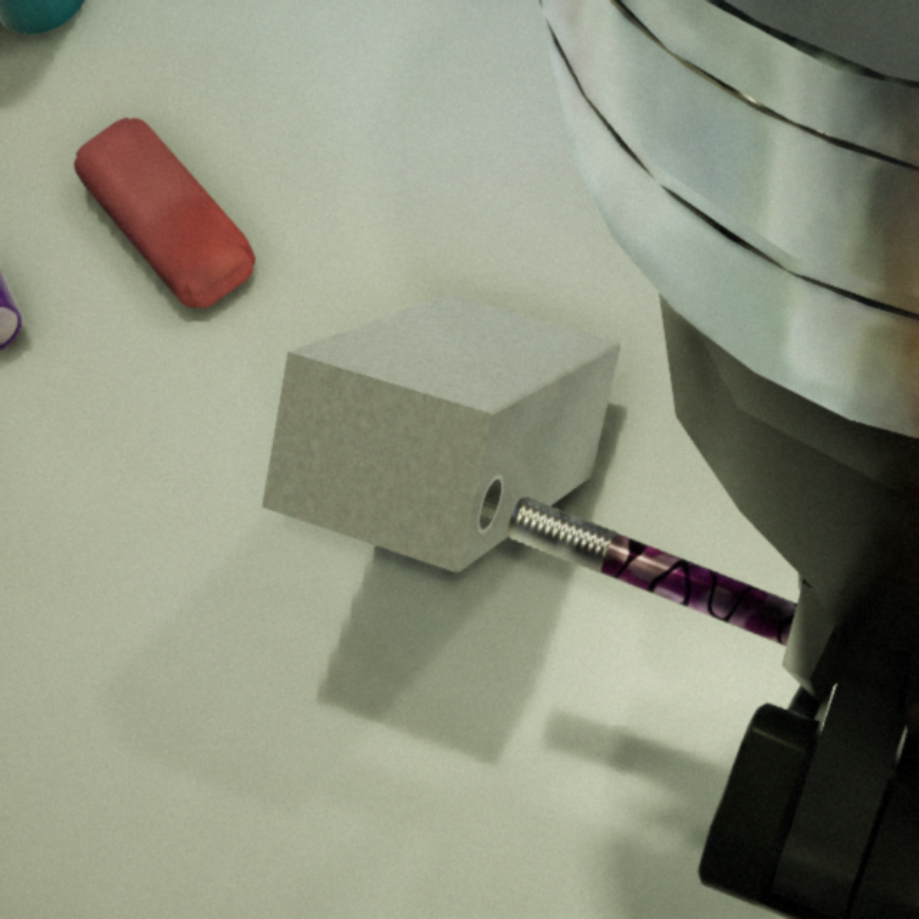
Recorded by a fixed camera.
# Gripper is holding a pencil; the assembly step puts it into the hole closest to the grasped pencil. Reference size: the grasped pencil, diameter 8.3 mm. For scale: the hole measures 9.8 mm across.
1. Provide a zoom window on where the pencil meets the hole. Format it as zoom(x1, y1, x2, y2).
zoom(420, 410, 660, 650)
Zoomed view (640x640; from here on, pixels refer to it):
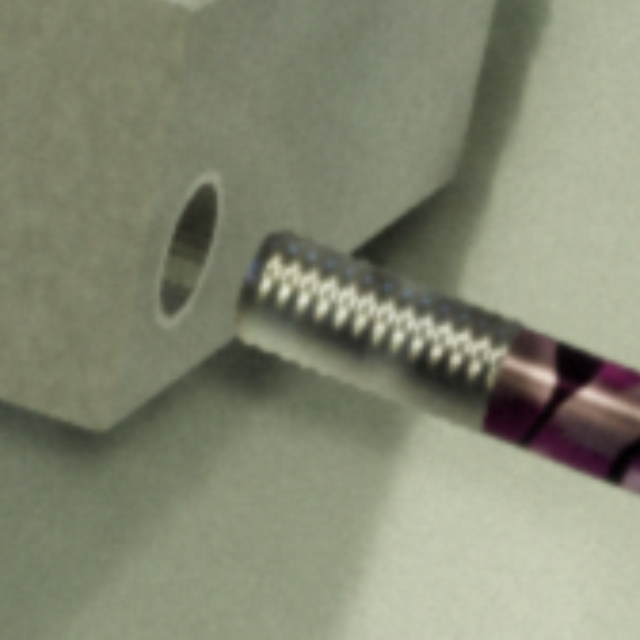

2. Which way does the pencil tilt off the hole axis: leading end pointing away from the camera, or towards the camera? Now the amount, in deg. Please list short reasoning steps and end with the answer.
If it were straight, the pencil would be seen about 74° from end-on
It's seen about 81° from end-on
Its tail end leans 81 - 74 = 7° away from the camera, so its leading end points towards the camera
So: Towards, 7°

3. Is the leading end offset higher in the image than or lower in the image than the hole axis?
Lower

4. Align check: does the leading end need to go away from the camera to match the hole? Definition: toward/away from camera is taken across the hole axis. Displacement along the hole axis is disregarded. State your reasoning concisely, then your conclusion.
Leading end at [252, 281], hole at [189, 249]
Gap along the axis ≈ 6.6 mm
Pushed straight in, it lands at [166, 253]
Its miss has a component of 21.0 px towards the camera
Scale that way ≈ 4.17 px/mm
Offset = 21.0 / 4.17 = 5.0 mm
So: Yes
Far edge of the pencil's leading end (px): [262, 283]
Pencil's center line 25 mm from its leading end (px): [590, 415]
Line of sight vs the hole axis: 73°
